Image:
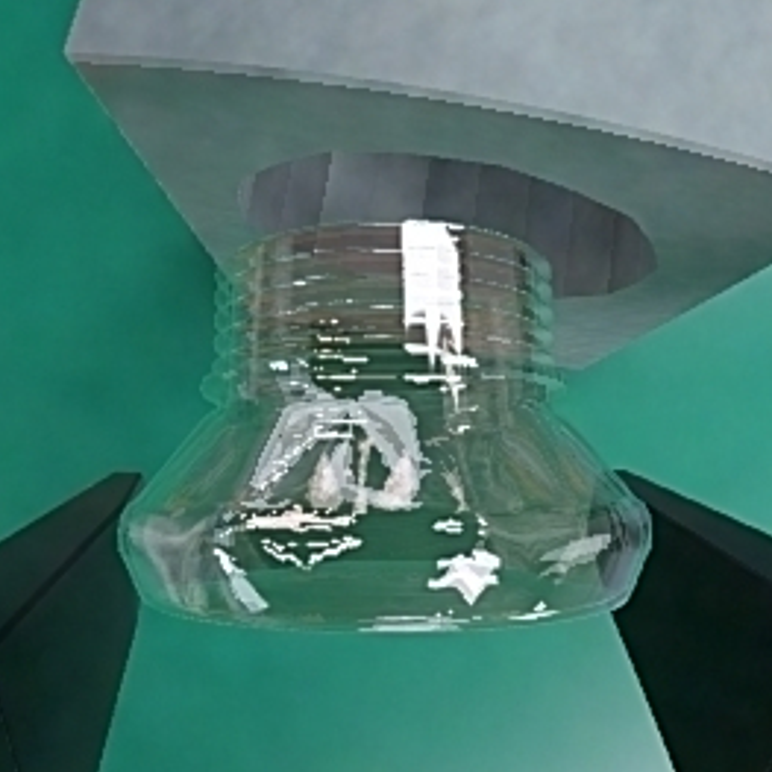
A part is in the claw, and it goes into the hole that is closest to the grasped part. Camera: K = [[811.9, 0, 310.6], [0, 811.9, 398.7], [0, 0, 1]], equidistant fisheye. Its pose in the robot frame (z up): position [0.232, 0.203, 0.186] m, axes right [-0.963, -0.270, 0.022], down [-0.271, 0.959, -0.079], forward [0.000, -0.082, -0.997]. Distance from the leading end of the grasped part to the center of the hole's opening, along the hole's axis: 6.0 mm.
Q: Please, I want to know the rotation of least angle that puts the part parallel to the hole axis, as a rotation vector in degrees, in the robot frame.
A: [-4, 0, -10]
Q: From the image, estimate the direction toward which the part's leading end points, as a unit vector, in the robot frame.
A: [0.26, -0.96, -0.07]
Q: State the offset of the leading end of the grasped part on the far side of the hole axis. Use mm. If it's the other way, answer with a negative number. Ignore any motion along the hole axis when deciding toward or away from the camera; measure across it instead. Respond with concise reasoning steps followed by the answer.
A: Leading end at (383, 276), hole at (445, 240)
Gap along the axis ≈ 6.0 mm
Pushed straight in, it lands at (390, 233)
Its miss has a component of 2.4 px away from the camera
Scale that way ≈ 2.23 px/mm
Offset = 2.4 / 2.23 = 1.1 mm
Answer: 1.1
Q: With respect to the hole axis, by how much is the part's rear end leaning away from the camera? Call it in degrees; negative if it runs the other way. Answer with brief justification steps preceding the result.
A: If it were straight, the part would be seen about 76° from end-on
It's seen about 73° from end-on
Its rear end leans 76 - 73 = 3° toward the camera, so its leading end points away from the camera
Answer: -3
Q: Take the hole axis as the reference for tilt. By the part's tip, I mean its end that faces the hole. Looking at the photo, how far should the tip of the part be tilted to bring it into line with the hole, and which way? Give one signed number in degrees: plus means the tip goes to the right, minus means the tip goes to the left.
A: 10°
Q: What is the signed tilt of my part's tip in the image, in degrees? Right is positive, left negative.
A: -10°
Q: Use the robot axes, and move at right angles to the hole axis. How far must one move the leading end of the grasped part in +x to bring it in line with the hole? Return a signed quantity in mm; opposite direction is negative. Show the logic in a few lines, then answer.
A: Move right ≈ 7.3 mm, along [-0.99, -0.10, 0.11]
Move away from the camera ≈ -1.1 mm, along [-0.10, -0.01, -0.99]
x: 7.3 × -0.99 + -1.1 × -0.1 = -7.1 mm
Answer: -7.1
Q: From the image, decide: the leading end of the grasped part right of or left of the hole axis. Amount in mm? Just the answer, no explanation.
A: Left, 7.3 mm
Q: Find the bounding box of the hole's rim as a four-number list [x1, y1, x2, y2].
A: [237, 151, 655, 298]
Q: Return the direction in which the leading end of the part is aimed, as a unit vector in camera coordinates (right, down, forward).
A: [0.00, -0.99, 0.15]
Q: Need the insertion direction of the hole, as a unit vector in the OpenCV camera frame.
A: [0.18, -0.98, 0.08]
